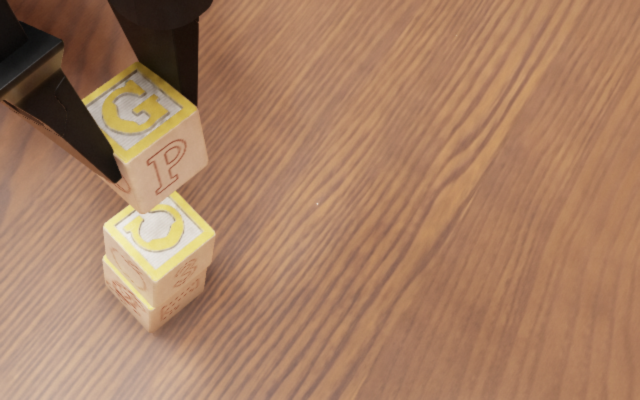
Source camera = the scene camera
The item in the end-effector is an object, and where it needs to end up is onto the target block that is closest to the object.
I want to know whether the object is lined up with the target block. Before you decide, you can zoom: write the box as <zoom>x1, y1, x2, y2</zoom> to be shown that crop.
<zoom>10, 60, 280, 330</zoom>
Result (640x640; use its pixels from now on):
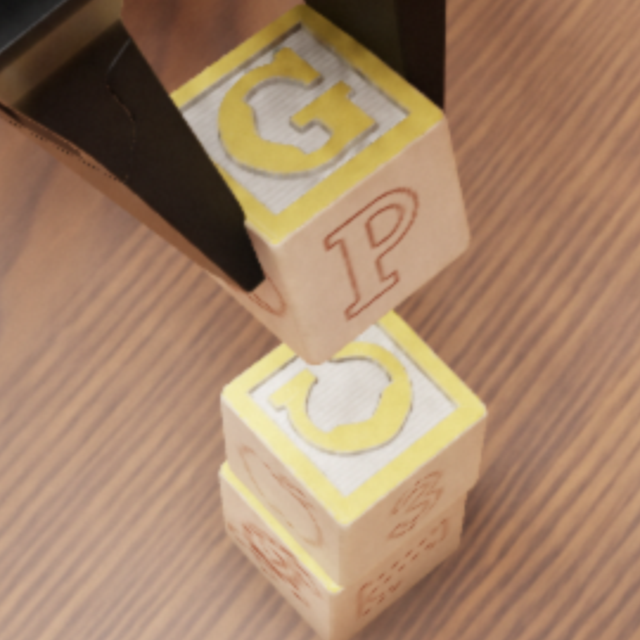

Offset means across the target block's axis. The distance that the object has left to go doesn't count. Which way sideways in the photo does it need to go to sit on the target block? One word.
right

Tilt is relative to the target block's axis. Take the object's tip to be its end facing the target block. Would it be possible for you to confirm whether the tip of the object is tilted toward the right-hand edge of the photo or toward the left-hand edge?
It is tilted toward the right-hand edge.

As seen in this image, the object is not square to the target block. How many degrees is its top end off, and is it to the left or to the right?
10 degrees, to the left

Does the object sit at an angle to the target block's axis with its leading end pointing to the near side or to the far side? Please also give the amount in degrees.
near side, 8°

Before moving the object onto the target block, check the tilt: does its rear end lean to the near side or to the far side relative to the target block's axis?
far side

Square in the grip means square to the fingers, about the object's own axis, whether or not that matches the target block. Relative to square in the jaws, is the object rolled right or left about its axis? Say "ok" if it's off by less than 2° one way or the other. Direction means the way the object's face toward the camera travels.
left

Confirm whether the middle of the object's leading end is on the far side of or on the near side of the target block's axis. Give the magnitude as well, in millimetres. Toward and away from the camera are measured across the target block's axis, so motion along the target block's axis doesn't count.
far side, 9 mm

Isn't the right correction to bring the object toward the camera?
Yes
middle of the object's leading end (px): [328, 248]
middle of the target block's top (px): [355, 401]
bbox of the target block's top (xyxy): [214, 278, 493, 530]
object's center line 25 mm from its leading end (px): [296, 140]
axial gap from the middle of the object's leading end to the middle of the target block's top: 34 mm
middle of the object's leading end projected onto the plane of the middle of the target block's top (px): [329, 347]
